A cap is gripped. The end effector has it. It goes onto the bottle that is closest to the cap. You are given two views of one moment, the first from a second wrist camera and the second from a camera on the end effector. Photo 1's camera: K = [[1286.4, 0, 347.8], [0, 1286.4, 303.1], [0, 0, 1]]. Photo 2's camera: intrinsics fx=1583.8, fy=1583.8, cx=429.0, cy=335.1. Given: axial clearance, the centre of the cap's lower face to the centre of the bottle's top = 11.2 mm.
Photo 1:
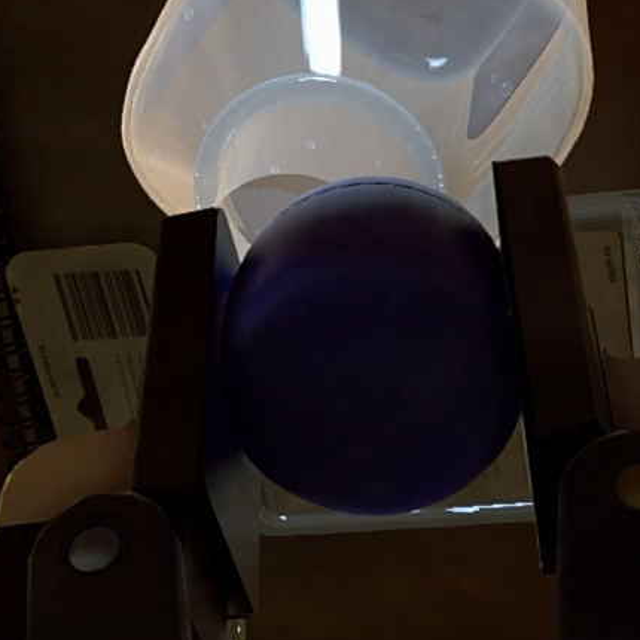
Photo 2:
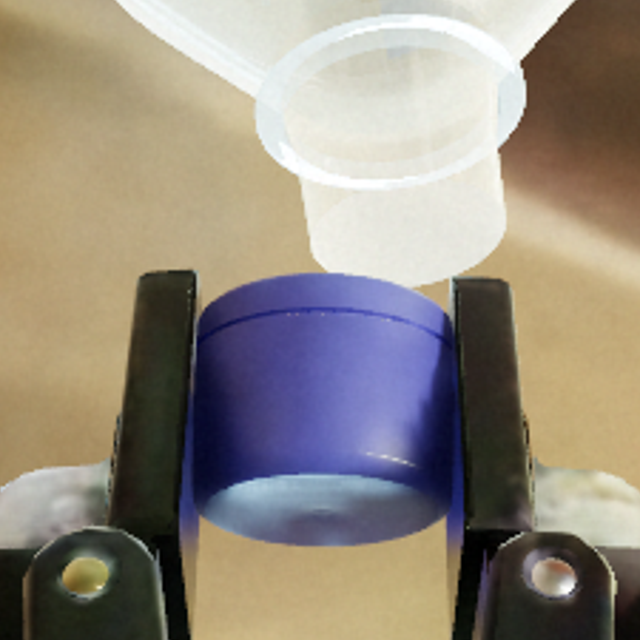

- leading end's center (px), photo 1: [374, 301]
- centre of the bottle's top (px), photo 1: [295, 263]
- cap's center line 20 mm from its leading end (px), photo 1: [371, 385]
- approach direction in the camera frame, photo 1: [0.13, -0.49, 0.86]
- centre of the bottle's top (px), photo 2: [409, 236]
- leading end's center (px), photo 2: [325, 327]
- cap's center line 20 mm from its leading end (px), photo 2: [322, 496]
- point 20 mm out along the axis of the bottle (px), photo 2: [431, 387]
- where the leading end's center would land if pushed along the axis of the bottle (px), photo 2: [316, 244]
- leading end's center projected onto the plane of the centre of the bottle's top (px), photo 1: [385, 253]
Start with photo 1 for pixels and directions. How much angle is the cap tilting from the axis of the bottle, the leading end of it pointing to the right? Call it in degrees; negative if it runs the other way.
-4
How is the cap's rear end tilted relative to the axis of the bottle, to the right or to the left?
right
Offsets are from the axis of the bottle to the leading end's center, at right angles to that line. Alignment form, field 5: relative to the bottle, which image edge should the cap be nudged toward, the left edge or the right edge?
Left edge
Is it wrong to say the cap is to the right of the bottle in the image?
No
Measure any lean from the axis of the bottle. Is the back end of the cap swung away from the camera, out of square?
No
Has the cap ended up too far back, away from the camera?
No
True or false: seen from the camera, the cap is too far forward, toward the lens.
True
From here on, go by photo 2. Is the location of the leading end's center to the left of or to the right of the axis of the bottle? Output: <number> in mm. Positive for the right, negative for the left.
-11
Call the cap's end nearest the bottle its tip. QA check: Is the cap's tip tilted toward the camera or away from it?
The tip is tilted 5° toward the camera.
